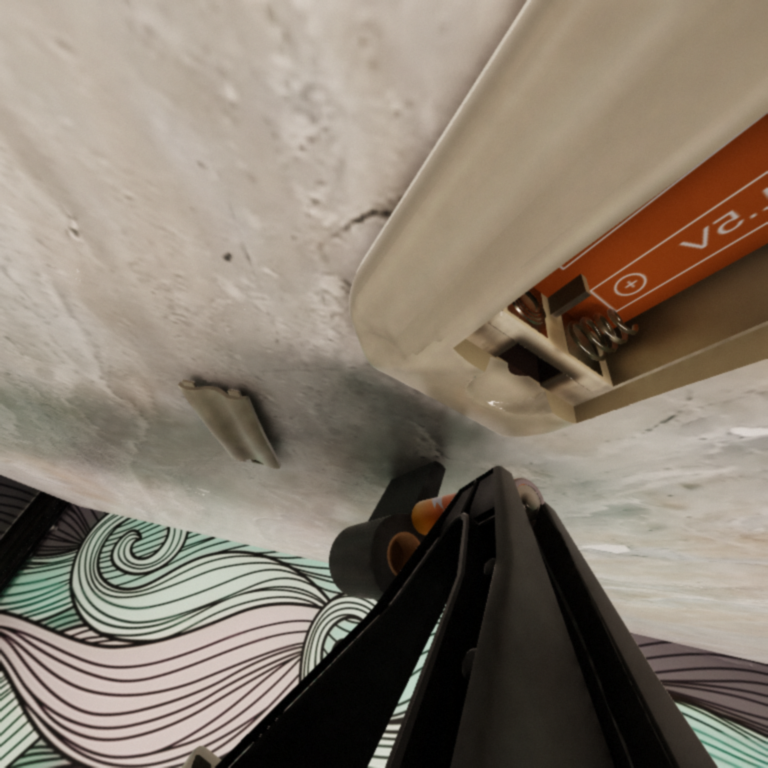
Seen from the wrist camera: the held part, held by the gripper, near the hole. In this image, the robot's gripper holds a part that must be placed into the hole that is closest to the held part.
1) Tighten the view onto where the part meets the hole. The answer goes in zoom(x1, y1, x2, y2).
zoom(370, 450, 540, 620)
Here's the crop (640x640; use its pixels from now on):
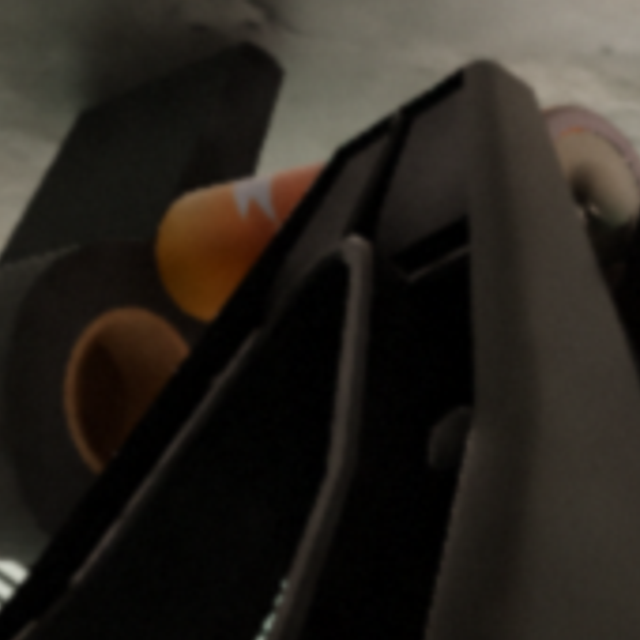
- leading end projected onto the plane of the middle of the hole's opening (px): x=198, y=257
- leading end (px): x=205, y=255
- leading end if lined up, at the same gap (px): x=142, y=395
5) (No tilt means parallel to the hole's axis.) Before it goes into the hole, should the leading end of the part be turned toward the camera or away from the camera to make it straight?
toward
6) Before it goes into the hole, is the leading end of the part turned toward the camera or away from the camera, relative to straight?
away
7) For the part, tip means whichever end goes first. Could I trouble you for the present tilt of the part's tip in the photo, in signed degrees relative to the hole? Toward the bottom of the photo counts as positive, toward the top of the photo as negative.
-2°
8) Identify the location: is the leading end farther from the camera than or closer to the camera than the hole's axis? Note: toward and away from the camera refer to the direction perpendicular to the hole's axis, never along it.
farther
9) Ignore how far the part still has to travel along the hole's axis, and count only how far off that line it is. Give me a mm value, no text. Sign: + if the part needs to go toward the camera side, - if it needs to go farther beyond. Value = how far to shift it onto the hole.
8.5
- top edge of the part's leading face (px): x=194, y=191
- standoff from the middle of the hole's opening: 1.0 mm
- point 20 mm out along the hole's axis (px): x=297, y=382
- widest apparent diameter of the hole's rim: 162 px
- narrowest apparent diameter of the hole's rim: 120 px
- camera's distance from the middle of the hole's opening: 11.0 cm
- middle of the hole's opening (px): x=135, y=396
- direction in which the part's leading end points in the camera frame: [-0.41, 0.41, 0.82]
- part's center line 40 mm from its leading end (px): x=553, y=202
